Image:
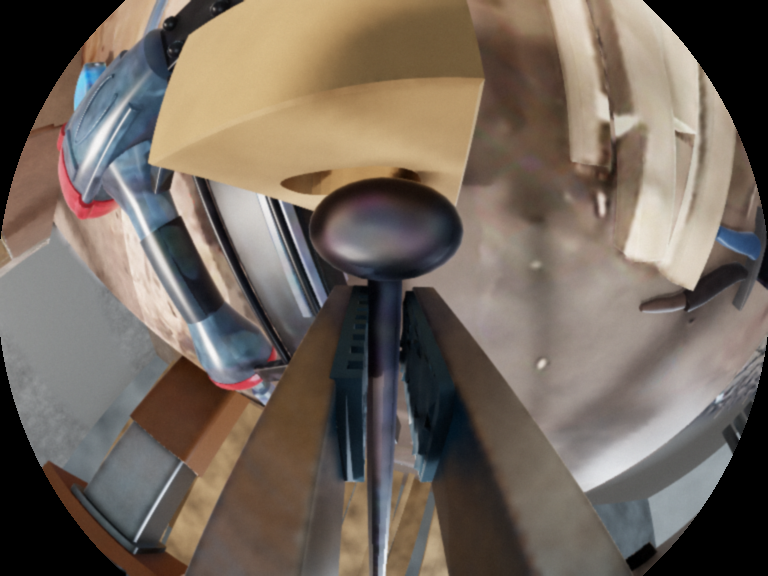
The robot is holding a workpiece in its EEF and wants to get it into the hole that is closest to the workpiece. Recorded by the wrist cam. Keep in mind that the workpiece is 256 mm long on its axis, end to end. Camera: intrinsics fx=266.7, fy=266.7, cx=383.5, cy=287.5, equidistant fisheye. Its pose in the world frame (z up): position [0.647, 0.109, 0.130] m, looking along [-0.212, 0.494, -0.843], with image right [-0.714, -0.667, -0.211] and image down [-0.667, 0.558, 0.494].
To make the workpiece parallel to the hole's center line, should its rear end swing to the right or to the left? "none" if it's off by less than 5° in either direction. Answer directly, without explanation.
none
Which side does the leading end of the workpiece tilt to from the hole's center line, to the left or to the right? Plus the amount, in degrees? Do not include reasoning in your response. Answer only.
1° right
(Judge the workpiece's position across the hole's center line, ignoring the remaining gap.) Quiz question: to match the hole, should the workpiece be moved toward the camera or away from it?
Away from it
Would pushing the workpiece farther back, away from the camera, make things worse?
No
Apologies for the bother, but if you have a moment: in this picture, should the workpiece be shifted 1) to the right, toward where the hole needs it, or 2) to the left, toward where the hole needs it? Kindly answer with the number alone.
2
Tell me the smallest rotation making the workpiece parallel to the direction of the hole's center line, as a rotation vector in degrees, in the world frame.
[0, 0, 1]
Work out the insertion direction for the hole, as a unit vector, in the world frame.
[0.68, -0.62, -0.39]
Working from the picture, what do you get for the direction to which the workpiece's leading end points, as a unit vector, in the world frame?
[0.67, -0.63, -0.39]
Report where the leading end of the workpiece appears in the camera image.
[386, 181]
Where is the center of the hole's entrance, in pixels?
[349, 182]
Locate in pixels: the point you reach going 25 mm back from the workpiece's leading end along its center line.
[383, 276]
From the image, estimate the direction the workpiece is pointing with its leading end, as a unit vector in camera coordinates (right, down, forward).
[0.03, -0.99, -0.12]
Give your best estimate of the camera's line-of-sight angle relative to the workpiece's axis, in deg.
74
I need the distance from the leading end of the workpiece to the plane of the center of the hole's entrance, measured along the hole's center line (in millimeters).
1.5
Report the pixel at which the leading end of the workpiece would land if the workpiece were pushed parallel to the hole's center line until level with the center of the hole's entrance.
[386, 176]
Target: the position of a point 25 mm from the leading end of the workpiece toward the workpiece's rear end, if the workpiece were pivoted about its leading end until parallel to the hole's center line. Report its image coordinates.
[385, 276]
